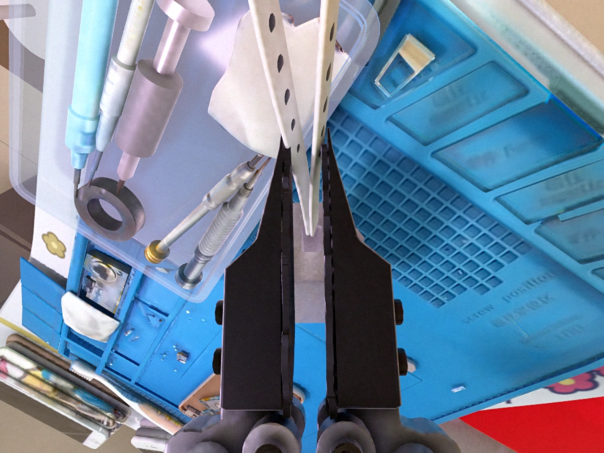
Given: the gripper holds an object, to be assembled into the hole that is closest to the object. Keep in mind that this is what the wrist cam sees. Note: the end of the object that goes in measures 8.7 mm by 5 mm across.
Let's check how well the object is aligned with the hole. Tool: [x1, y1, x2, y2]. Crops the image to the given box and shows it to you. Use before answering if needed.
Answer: [260, 160, 370, 270]
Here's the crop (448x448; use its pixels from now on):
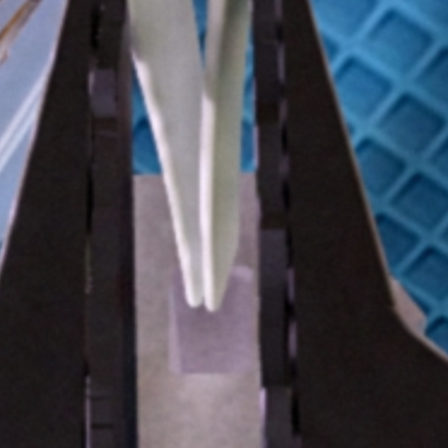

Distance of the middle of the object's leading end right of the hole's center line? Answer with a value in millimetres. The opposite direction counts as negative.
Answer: 0

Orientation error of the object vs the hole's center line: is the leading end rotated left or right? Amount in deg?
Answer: 0°

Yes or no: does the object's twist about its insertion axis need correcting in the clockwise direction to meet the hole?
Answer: No

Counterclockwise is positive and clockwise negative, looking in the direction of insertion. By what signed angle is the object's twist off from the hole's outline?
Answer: -15°

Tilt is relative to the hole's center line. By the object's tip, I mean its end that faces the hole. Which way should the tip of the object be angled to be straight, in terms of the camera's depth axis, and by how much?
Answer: Toward the camera, 4°

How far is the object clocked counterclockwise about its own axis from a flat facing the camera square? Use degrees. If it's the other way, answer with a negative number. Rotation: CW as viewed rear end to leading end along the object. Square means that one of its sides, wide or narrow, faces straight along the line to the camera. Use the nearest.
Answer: -18

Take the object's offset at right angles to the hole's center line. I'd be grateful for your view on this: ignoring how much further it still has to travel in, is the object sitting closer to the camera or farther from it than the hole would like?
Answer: farther

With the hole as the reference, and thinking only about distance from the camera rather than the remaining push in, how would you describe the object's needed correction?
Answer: Closer to the camera
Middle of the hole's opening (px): [211, 318]
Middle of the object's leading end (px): [213, 272]
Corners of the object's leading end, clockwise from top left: [208, 232], [240, 239], [218, 312], [185, 305]
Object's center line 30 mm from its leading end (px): [200, 70]
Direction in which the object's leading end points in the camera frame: [0.06, 0.47, 0.88]
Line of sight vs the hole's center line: 31°
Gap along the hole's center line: 3 mm
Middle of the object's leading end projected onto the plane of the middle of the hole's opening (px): [214, 288]
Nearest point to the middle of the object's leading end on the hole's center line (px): [210, 303]
